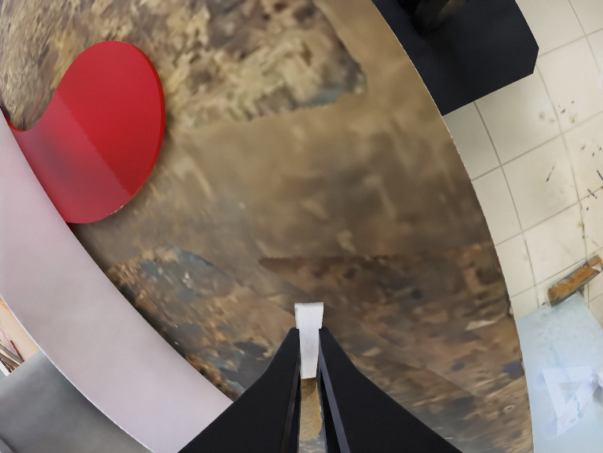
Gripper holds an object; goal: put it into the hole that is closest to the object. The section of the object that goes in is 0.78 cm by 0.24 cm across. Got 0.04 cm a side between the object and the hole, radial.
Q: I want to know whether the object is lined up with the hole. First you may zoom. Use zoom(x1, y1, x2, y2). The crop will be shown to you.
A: zoom(250, 300, 350, 400)
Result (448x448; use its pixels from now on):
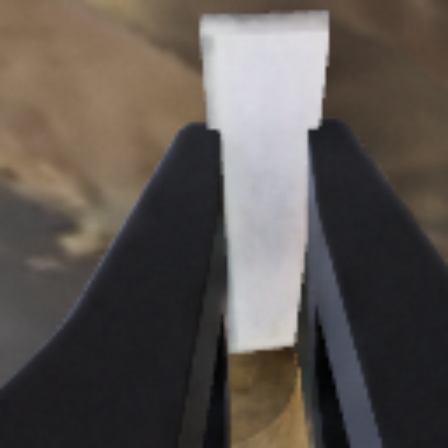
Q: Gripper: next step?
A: Swing the object's back end 5° to the left, pivoting on its leading end. Turn it 11° clockwise, as seen from its back end. Shift the object 5.5 mm to the left. Then guide it straight in.
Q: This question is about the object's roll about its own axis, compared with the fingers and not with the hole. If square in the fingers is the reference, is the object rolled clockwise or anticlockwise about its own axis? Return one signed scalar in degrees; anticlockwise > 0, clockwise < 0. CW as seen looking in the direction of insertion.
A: -2
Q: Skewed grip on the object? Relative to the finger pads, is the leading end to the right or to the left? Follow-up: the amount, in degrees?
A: left, 1°
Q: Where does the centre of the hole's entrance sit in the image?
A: (205, 376)
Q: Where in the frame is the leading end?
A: (261, 343)
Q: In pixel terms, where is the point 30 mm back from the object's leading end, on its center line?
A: (262, 100)
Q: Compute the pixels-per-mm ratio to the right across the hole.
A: 11.0
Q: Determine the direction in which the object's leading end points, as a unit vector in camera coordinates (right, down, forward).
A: [0.01, 0.92, 0.40]
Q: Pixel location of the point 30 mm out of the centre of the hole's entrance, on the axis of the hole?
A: (162, 144)
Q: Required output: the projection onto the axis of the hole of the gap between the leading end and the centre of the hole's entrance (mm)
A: 3.9 mm
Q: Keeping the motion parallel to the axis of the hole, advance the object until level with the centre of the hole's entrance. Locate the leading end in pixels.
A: (264, 369)
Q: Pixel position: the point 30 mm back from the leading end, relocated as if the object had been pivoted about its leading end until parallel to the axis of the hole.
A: (227, 98)
